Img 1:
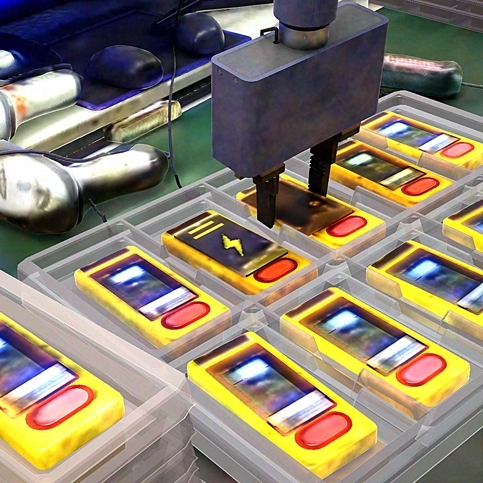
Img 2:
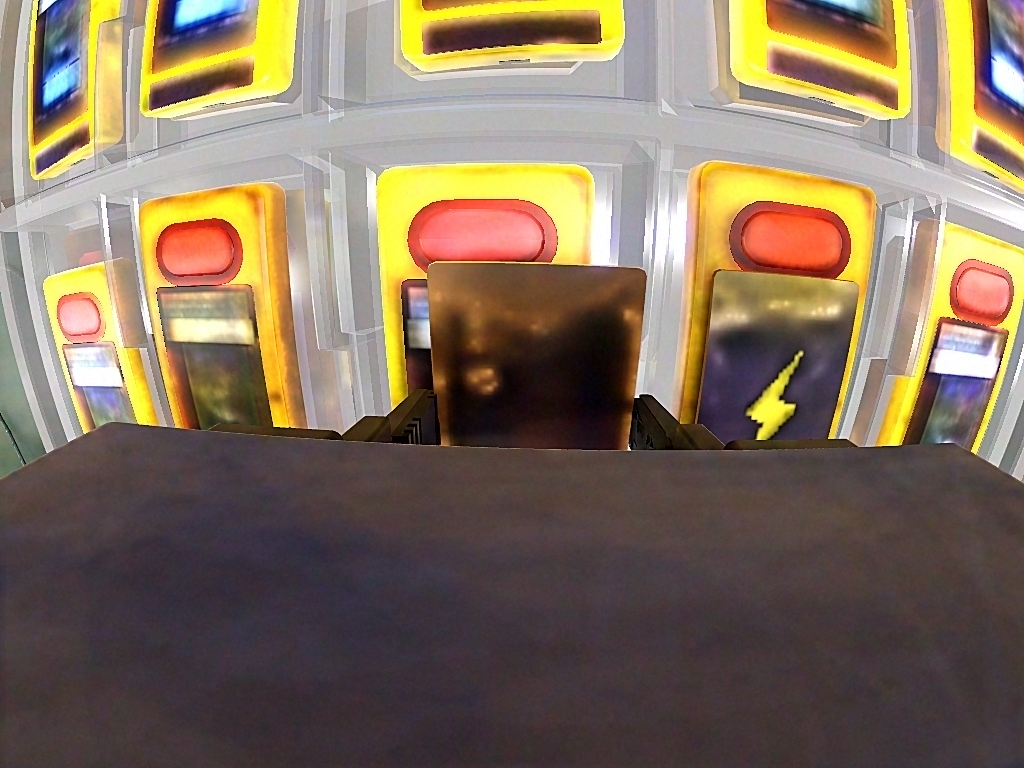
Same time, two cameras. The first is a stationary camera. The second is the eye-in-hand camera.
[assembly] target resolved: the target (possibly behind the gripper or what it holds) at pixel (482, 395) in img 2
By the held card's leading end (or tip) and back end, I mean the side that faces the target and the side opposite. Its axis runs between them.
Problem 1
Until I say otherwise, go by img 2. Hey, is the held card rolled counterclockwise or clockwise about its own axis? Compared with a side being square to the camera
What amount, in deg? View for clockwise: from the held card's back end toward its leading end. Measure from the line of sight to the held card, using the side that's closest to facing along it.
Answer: 2 deg counterclockwise

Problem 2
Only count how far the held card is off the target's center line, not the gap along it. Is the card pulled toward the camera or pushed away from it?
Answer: pushed

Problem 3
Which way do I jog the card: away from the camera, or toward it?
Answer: toward

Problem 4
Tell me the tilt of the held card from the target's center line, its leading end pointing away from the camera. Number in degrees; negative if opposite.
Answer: -1

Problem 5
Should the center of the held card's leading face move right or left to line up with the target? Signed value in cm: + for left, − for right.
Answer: 1.54

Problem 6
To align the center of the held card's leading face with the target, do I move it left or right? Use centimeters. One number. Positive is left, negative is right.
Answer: 1.54

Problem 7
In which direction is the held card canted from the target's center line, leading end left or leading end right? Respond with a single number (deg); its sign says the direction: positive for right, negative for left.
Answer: -1

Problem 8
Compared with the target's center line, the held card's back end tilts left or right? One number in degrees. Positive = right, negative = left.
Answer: 1

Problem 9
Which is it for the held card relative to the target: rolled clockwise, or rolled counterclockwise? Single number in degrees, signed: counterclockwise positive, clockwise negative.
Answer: 0

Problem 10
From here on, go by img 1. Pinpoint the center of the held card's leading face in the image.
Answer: (293, 206)

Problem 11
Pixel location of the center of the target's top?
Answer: (308, 207)

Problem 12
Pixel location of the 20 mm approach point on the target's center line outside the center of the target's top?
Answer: (308, 186)

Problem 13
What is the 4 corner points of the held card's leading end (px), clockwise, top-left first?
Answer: (235, 202), (281, 179), (352, 211), (306, 237)

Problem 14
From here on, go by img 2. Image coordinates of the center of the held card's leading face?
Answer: (533, 417)

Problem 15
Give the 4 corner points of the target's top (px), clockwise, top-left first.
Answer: (373, 169), (595, 165), (568, 564), (409, 551)

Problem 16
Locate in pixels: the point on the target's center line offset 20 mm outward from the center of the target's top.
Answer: (471, 428)

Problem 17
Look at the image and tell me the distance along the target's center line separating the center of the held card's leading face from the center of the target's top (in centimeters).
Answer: 0.53

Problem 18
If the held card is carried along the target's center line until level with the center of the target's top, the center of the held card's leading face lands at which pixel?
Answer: (534, 409)

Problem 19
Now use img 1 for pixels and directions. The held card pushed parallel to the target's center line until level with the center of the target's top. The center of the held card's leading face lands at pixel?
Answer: (293, 212)
